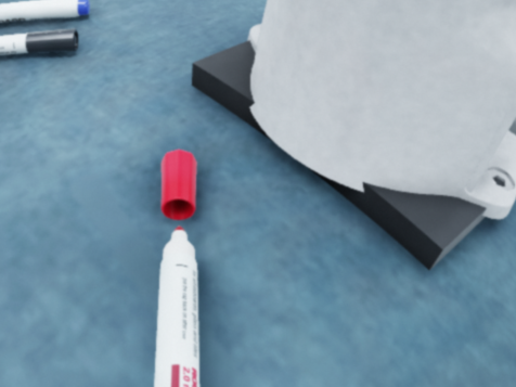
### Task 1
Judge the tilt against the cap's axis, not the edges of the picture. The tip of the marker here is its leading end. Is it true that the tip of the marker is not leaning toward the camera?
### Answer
Yes
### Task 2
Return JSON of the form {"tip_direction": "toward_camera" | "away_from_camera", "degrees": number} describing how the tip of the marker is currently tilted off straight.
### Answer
{"tip_direction": "away_from_camera", "degrees": 14}
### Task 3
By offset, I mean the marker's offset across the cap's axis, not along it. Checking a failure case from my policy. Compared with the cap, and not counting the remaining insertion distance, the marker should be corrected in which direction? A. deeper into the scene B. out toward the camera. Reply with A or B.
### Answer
A
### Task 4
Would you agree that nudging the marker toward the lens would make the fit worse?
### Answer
Yes
